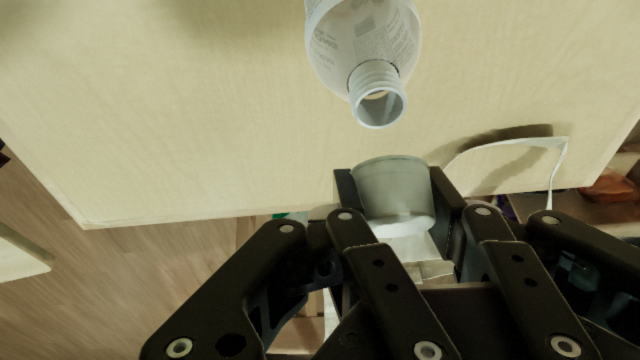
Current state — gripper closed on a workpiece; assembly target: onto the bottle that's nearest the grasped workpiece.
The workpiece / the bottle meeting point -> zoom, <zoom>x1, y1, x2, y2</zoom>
<zoom>260, 20, 510, 270</zoom>
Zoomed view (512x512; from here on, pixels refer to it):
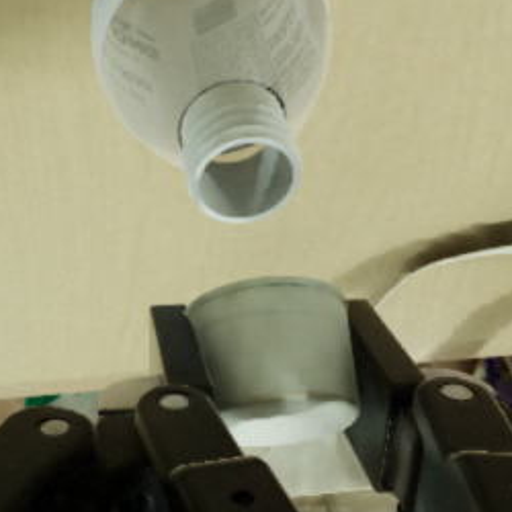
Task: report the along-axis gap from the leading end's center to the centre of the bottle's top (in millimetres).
39.4 mm
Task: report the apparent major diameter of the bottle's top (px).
111 px
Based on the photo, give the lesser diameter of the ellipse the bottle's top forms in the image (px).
83 px
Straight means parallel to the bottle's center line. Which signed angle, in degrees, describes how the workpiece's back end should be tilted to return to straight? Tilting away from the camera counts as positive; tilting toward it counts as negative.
-16°
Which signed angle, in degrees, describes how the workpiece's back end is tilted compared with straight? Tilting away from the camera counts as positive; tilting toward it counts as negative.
+16°
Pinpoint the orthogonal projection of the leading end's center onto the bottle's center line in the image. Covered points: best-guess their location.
(278, 309)
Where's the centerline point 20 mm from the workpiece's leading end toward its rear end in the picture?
(274, 408)
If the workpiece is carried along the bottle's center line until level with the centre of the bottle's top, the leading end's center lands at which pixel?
(232, 185)
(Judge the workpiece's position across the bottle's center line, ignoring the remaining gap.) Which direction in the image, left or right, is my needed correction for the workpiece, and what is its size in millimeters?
Right, 3.0 mm
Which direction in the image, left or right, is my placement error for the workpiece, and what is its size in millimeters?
Left, 3.0 mm
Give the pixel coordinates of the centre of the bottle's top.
(245, 182)
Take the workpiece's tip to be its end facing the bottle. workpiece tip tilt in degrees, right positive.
6
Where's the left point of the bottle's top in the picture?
(192, 196)
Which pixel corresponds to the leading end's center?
(262, 312)
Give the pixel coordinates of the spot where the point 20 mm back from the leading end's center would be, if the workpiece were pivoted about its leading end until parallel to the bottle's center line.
(282, 393)
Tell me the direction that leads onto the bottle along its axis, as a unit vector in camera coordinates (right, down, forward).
[-0.06, -0.75, 0.65]
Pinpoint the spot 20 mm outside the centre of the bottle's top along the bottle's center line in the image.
(261, 241)
